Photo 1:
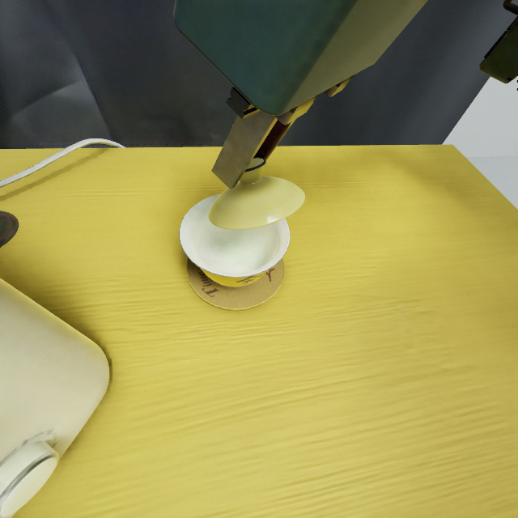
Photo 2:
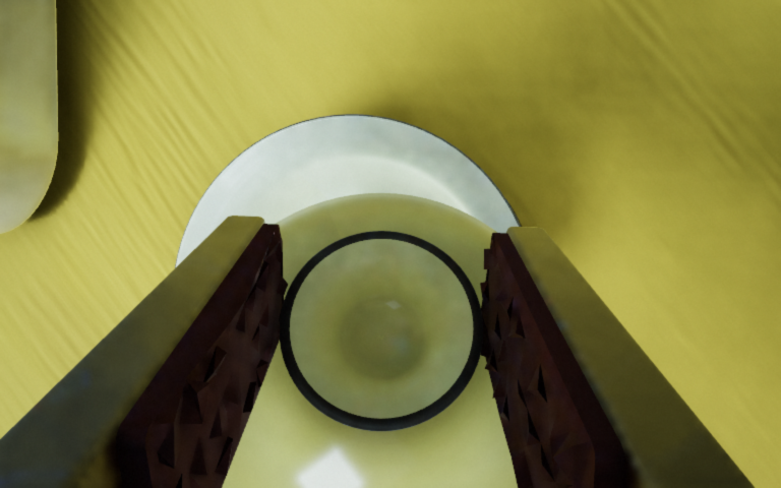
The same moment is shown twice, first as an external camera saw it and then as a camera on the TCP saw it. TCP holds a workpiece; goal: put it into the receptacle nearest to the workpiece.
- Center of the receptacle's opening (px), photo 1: [235, 229]
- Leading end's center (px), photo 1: [255, 204]
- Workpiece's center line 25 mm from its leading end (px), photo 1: [248, 172]
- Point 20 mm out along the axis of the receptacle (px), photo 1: [236, 212]
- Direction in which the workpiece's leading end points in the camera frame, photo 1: [0.21, 0.79, 0.57]
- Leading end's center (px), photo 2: [380, 364]
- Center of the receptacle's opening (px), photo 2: [345, 299]
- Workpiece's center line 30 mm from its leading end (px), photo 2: [381, 323]
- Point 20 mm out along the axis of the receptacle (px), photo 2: [322, 310]
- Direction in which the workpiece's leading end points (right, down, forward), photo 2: [-0.02, 0.41, 0.91]
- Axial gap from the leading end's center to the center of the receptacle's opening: 23 mm
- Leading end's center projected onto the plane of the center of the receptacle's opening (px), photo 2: [396, 341]
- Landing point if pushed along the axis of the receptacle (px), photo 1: [253, 225]
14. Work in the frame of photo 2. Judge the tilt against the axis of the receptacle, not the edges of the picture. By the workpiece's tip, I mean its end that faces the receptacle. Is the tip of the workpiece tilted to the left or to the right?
The tip is tilted to the left.
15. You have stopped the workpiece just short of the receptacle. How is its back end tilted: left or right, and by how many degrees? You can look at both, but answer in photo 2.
Right, 8°
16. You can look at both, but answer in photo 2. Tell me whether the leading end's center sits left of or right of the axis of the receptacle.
Right
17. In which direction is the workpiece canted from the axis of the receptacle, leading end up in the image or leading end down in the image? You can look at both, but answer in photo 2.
Down
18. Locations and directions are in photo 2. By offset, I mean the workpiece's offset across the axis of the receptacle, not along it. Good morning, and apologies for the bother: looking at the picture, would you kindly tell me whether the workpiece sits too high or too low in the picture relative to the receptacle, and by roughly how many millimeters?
Too low, by 10 mm
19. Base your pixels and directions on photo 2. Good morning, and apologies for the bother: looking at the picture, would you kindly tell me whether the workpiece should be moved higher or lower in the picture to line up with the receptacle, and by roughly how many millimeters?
Higher, by 10 mm
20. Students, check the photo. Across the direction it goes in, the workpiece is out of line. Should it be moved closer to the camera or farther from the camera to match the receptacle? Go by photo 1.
Closer
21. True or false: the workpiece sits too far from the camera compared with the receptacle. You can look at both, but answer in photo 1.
True
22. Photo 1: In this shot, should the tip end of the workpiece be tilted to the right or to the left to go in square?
It should be tilted to the left.
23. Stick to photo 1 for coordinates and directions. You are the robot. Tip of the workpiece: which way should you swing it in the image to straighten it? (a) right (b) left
b
